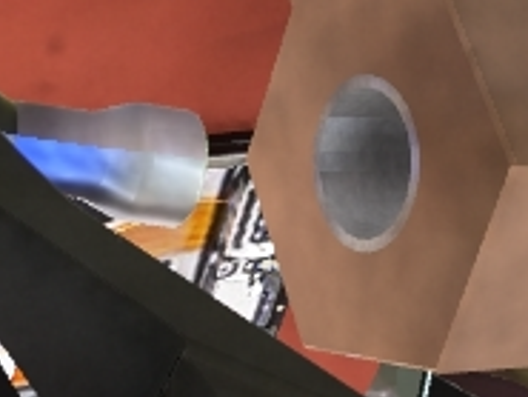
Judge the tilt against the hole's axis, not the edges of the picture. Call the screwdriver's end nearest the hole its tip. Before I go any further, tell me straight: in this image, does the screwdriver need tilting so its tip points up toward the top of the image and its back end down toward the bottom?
Yes
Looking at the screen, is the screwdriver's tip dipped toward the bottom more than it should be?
Yes
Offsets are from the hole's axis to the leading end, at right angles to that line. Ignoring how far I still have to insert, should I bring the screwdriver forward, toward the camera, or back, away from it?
I should bring it forward.
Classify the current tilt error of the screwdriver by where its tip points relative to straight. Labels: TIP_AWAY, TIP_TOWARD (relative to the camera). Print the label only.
TIP_TOWARD
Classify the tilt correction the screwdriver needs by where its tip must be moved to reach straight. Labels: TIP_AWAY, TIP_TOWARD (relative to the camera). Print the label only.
TIP_AWAY
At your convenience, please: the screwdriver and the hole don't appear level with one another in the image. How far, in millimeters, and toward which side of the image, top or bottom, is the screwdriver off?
Toward the bottom, 0.6 mm
